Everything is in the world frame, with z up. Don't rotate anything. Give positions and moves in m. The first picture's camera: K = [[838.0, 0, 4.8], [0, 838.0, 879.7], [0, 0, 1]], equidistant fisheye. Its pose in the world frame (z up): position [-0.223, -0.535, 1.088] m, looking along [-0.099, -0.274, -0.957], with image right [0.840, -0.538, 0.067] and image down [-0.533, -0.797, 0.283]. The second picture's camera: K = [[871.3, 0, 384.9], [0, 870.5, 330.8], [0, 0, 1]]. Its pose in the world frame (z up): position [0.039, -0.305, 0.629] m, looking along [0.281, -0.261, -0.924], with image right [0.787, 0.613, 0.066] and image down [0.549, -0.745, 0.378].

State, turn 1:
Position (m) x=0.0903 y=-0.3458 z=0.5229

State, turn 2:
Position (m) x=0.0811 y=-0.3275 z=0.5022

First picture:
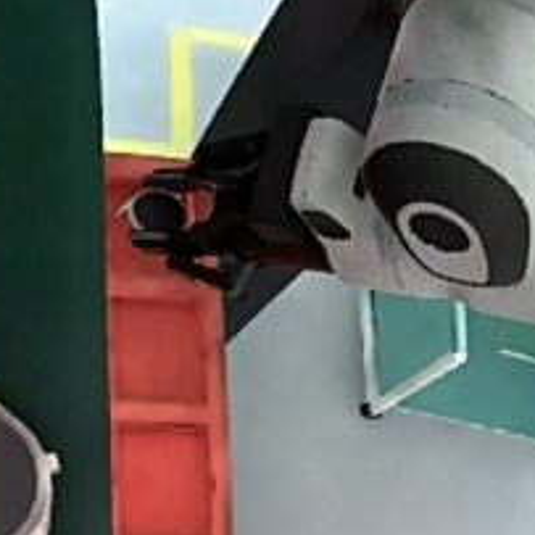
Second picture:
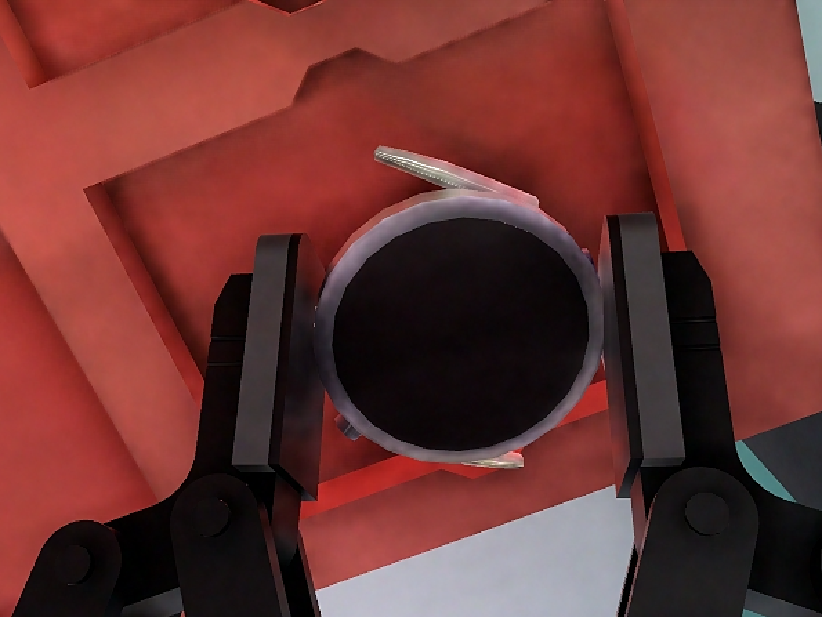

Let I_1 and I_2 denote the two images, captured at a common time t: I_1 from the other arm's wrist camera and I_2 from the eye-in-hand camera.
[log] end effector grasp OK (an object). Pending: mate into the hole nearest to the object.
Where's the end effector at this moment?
x=0.0811 y=-0.3275 z=0.5022

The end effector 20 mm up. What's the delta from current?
x=0.0000 y=0.0000 z=0.0200

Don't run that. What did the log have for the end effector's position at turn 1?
x=0.0903 y=-0.3458 z=0.5229

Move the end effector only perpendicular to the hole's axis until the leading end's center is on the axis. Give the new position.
x=0.0760 y=-0.3285 z=0.5022
